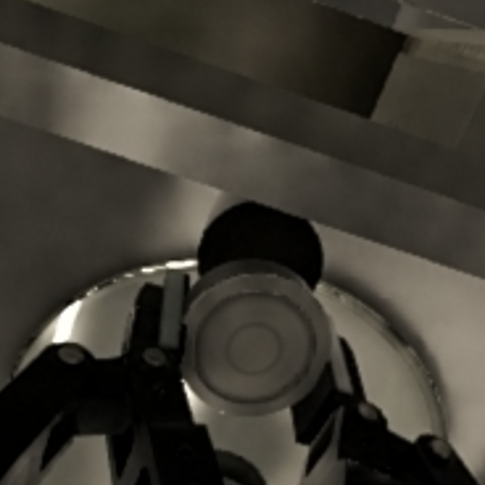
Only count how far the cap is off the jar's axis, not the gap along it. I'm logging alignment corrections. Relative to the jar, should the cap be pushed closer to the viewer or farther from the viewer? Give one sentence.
It should be pushed closer to the viewer.
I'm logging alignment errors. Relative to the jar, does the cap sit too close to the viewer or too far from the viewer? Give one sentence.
It sits too far from the viewer.
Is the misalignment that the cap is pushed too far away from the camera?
Yes
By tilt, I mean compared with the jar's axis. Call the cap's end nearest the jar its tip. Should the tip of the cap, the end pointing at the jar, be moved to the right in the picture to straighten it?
Yes
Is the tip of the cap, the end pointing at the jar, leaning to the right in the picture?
No
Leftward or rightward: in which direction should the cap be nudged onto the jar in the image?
Rightward
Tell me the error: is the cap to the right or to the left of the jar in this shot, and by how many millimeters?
To the left, 2 millimeters
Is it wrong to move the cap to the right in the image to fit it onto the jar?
No
